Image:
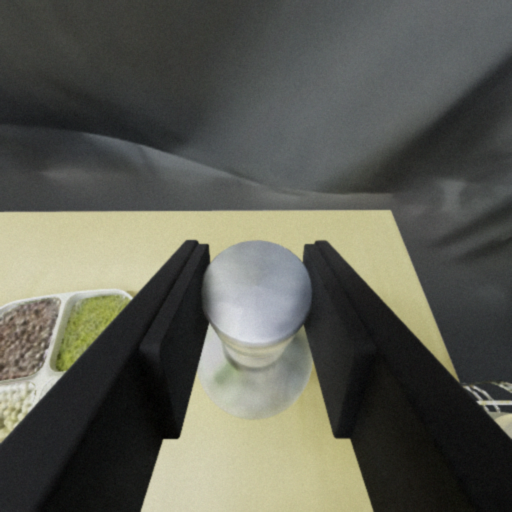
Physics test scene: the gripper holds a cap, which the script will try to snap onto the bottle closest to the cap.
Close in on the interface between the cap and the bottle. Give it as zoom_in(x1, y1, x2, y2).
zoom_in(170, 250, 330, 410)
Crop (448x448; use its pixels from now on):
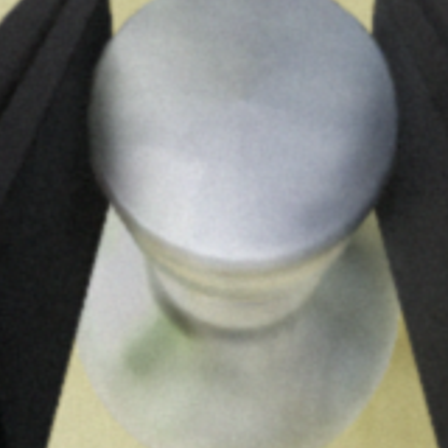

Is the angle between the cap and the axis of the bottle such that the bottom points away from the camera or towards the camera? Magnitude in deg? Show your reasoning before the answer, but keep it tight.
If it were straight, the cap would be seen about 19° from end-on
It's seen about 17° from end-on
Its top leans 19 - 17 = 2° towards the camera, so its bottom points away from the camera
Answer: 2° away
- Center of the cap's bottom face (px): (241, 172)
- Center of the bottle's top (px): (242, 186)
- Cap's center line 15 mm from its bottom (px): (242, 128)
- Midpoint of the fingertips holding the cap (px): (241, 72)
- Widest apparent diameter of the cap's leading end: 245 px
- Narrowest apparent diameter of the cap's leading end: 240 px
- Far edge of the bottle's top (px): (248, 87)
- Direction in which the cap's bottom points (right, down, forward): [-0.01, 0.49, 0.87]
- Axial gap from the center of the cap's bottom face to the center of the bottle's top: 4.5 mm
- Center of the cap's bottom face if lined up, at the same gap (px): (242, 175)
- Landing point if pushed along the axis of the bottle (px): (240, 184)
